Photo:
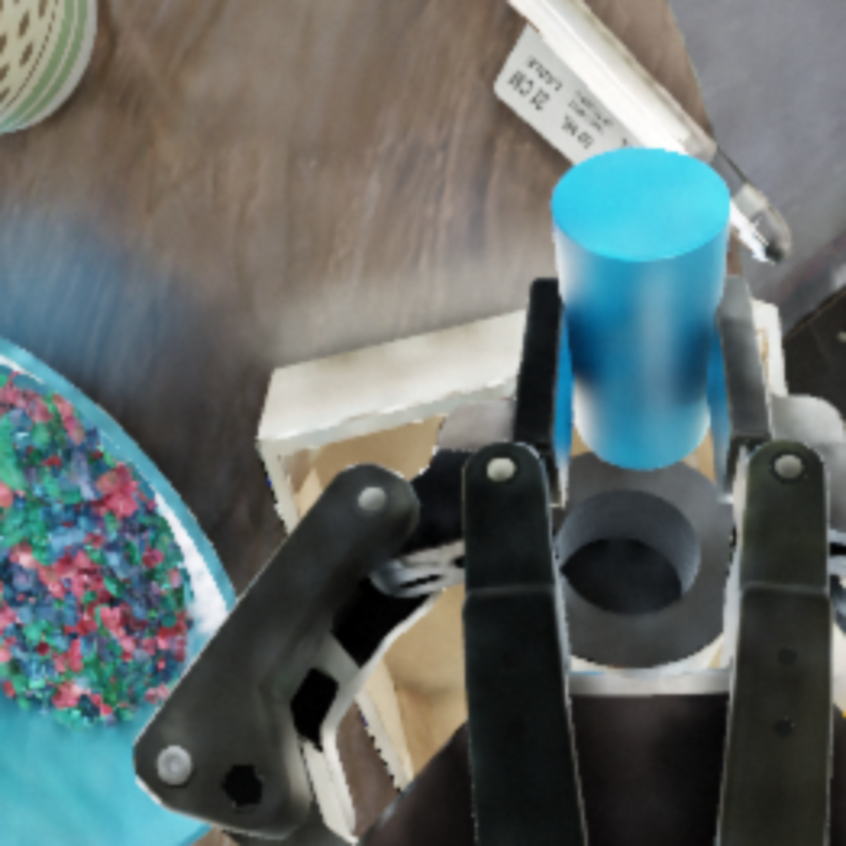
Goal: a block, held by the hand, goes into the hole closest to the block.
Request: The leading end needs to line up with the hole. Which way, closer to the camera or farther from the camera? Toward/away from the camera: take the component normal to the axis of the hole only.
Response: closer
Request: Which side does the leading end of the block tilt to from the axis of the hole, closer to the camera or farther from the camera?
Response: farther
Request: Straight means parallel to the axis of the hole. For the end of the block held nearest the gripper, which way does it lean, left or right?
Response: left
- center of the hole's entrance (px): (628, 549)
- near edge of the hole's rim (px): (616, 613)
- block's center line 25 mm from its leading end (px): (642, 338)
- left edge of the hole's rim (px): (558, 535)
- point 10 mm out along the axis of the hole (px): (633, 530)
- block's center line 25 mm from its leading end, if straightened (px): (657, 337)
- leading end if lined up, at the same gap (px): (642, 485)
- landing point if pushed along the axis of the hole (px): (629, 484)
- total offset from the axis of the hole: 18 mm
